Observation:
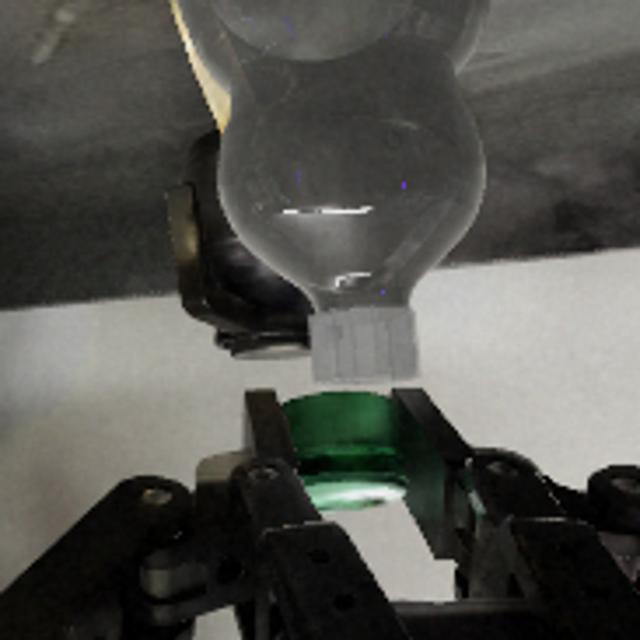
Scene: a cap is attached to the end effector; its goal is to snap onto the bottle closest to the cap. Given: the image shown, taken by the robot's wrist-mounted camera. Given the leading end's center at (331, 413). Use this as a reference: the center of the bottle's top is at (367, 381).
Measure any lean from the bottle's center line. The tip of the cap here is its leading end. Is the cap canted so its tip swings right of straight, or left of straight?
Left
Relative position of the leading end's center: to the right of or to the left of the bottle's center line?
left
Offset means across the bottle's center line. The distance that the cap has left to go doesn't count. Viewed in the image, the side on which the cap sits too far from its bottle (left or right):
Left
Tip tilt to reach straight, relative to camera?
17° toward the camera.
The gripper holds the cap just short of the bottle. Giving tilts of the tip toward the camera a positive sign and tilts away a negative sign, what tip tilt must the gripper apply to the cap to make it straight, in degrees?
+17°
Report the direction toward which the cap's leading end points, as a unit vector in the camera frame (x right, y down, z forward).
[-0.03, -0.89, 0.45]
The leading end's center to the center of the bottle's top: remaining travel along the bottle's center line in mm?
6.9 mm
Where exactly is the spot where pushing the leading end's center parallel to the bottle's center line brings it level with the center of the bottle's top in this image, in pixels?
(329, 384)
